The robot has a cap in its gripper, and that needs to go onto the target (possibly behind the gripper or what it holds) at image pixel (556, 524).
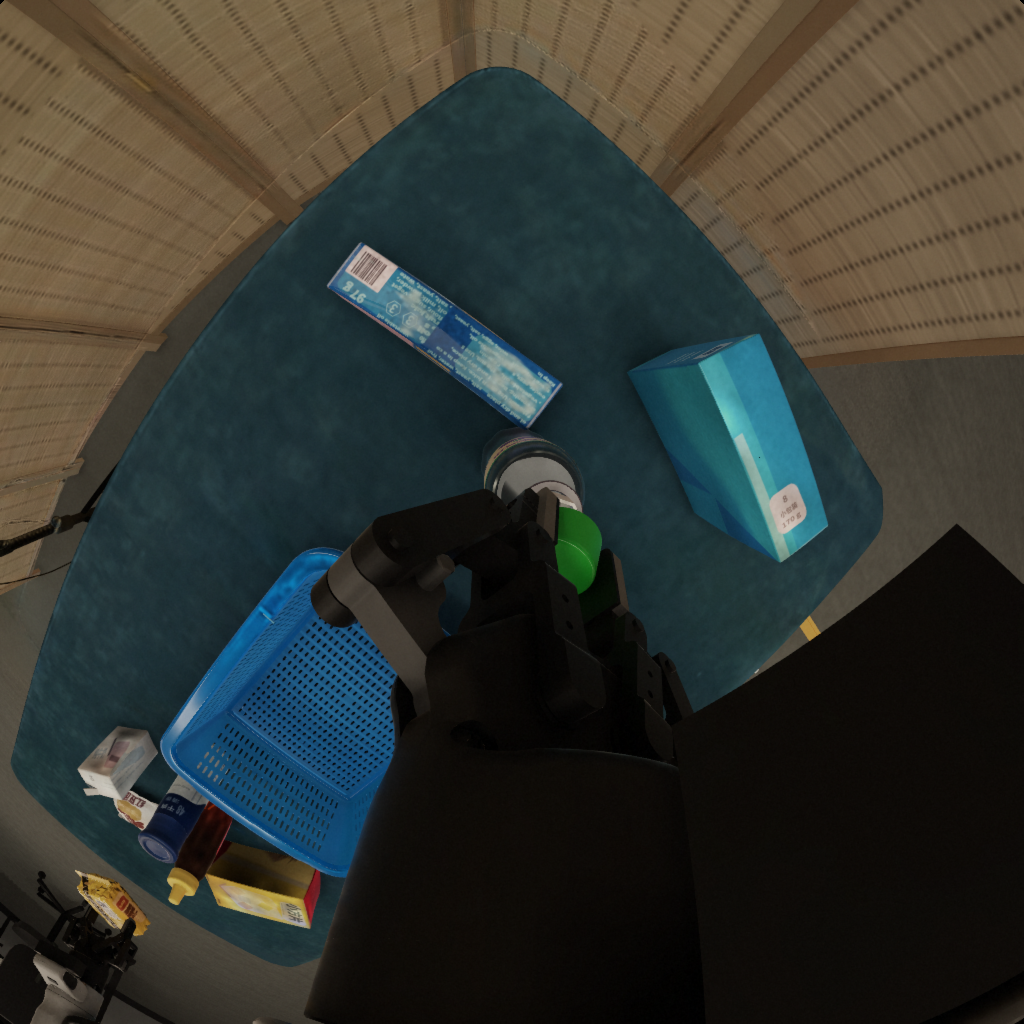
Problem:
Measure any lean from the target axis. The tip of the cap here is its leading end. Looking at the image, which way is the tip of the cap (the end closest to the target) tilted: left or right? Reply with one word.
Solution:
right
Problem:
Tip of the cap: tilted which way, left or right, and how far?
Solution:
19.2° to the right
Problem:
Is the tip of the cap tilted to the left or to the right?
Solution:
The tip is tilted to the right.
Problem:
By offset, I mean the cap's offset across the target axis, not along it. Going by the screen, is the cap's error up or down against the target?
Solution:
The error is up on the screen.
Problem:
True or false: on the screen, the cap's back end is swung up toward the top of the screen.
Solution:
False
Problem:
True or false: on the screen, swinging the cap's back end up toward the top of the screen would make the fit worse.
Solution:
False
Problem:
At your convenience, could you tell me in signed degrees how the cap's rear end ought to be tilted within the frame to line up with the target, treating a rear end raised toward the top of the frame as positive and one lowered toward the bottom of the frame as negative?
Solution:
+22.3°
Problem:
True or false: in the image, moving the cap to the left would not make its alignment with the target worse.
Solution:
False
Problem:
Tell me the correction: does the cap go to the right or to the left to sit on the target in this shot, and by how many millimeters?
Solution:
To the right, 2.1 millimeters
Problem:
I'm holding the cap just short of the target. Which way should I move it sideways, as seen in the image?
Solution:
Right.
